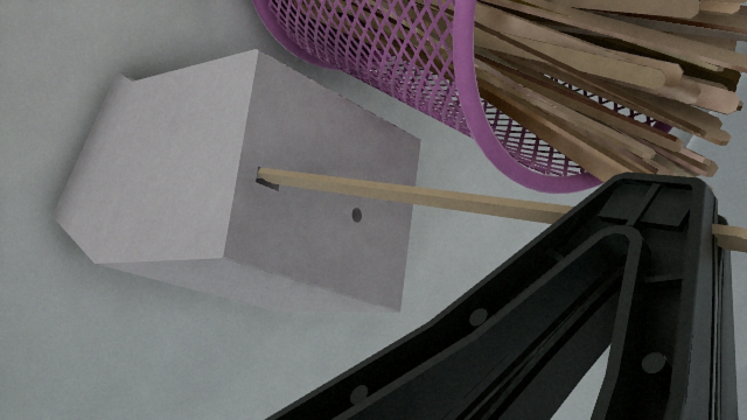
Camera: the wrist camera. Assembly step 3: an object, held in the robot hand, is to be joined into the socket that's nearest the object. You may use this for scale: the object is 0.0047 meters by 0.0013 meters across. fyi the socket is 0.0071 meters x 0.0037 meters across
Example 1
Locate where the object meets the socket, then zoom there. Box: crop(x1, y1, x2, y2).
crop(180, 90, 400, 310)
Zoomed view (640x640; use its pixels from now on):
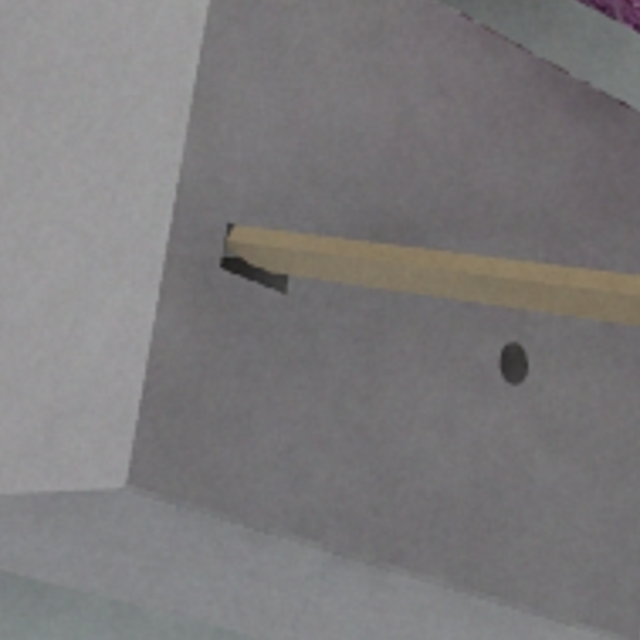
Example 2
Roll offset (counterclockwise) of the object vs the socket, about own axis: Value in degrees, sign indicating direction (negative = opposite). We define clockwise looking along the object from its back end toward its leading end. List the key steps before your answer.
Across its leading end, its midline runs from [237, 254] to [245, 239]
Matched to the socket, that would run from [238, 255] to [243, 239]
So it's rolled about 13° clockwise
So: -13
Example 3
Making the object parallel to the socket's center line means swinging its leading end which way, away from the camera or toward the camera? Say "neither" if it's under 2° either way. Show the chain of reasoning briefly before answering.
Leading end at [241, 247]
30 mm back along its center line: [499, 282]
If it were straight, that would be at [548, 207]
The difference has a component of 49.3 px toward the camera
At about 9.76 px/mm, that's 49.3 / 9.76 = 5.1 mm
Its back end leans asin(5.1 / 30) = 10° that way, so its leading end points away from the camera
So: Toward
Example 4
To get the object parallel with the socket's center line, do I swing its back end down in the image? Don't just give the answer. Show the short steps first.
Leading end at [241, 247]
30 mm back along its center line: [499, 282]
If it were straight, that would be at [548, 207]
The difference has a component of 67.6 px down in the image
At about 15.09 px/mm, that's 67.6 / 15.09 = 4.5 mm
Its back end leans asin(4.5 / 30) = 9° that way, so its leading end points up in the image
So: No
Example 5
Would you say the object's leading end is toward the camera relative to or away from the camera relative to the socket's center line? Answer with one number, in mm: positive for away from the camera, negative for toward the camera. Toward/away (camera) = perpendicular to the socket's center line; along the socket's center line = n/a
-6.9
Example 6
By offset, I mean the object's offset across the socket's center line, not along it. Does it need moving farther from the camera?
Yes.
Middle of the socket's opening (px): [257, 258]
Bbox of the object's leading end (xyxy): [214, 223, 267, 270]
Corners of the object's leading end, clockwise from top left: [223, 223], [267, 255], [259, 270], [214, 238]
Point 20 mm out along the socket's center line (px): [446, 234]
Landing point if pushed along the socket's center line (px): [189, 254]
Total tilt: 13°
